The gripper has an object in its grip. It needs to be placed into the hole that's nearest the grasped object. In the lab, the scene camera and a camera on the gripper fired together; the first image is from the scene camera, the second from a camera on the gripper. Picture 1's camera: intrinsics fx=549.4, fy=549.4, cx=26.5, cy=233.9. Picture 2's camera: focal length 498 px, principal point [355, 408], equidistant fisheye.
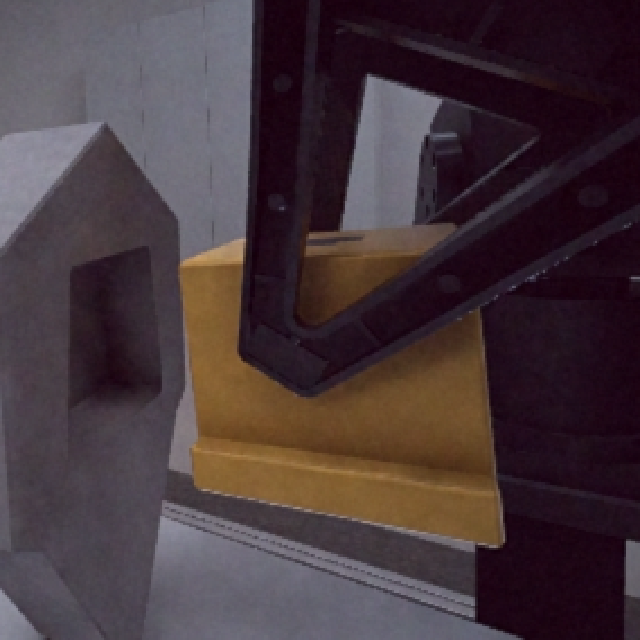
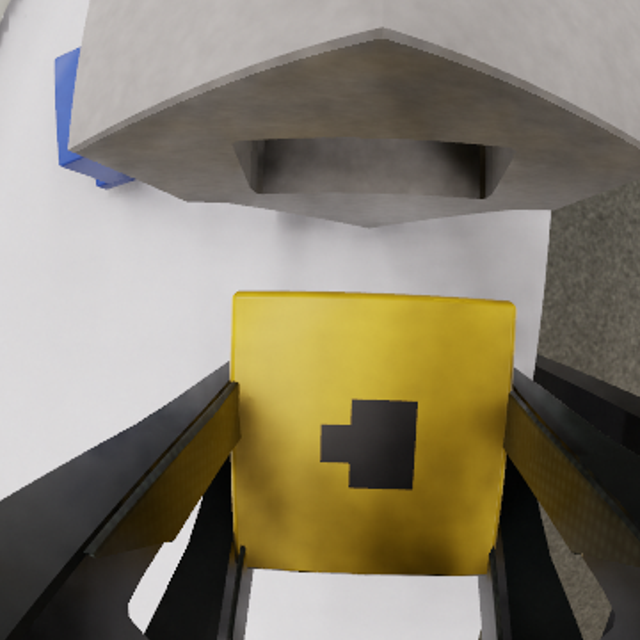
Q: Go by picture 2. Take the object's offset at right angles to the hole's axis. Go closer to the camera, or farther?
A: Farther.
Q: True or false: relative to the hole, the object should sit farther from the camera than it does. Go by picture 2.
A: True
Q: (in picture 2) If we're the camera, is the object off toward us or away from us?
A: toward us
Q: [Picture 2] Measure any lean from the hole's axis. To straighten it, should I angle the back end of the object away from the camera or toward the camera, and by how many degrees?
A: Away from the camera, 4 degrees
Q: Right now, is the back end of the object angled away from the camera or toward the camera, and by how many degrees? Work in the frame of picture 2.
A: Toward the camera, 4 degrees
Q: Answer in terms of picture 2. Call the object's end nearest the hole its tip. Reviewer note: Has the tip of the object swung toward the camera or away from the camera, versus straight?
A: The tip has swung 4° away from the camera.
